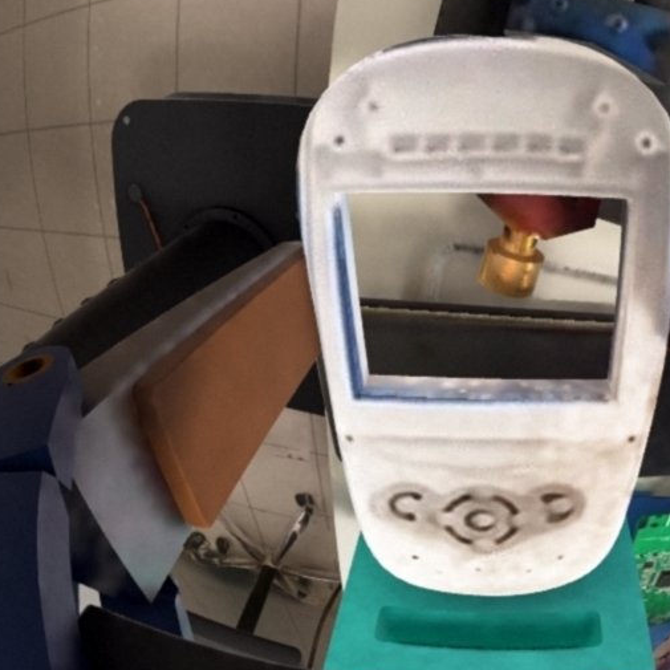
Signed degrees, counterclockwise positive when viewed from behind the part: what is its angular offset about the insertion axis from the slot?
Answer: +2
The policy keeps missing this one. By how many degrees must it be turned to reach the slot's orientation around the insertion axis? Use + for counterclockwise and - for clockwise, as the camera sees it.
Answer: -2°
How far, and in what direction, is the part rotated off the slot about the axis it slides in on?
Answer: 2 degrees counterclockwise
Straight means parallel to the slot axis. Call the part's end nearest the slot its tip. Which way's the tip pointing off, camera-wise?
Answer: Toward the camera.
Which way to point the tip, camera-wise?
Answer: Away from the camera.
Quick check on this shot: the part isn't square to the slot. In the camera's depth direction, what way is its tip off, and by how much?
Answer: Toward the camera, 7°
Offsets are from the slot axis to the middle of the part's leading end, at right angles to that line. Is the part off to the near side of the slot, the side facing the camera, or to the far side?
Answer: far
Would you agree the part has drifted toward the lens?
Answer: No
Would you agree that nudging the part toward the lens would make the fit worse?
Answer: No
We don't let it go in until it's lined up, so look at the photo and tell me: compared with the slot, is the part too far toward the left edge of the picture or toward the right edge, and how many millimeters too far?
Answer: Toward the right edge, 0.7 mm
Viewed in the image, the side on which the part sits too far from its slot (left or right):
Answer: Right
